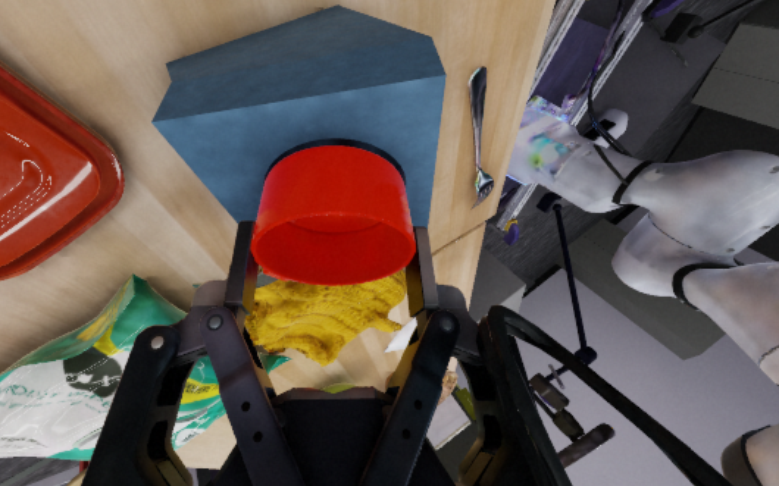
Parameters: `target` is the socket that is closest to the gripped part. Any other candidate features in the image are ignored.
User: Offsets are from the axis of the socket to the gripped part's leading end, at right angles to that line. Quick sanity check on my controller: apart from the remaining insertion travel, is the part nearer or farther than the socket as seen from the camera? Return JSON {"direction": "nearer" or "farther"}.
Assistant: {"direction": "nearer"}
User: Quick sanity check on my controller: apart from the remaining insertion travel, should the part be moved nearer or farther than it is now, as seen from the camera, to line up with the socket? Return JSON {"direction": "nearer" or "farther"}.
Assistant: {"direction": "farther"}
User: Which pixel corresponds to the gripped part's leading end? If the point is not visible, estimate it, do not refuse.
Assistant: (335, 194)
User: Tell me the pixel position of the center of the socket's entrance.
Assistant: (335, 192)
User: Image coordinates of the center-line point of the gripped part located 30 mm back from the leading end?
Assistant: (335, 246)
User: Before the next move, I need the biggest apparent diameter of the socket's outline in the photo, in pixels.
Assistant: 142 px
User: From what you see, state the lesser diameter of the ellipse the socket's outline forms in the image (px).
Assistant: 91 px
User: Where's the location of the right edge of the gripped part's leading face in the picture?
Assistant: (403, 194)
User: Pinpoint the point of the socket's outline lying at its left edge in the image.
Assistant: (265, 193)
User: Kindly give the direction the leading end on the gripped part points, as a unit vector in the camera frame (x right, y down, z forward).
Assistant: [-0.02, -0.84, 0.55]
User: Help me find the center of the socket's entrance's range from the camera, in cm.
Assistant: 16.3 cm
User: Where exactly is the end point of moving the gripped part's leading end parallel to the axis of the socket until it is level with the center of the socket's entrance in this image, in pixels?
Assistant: (335, 187)
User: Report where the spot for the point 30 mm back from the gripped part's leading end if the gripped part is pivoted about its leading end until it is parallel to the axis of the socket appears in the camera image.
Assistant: (336, 245)
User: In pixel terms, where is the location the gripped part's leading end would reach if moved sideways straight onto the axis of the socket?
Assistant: (336, 199)
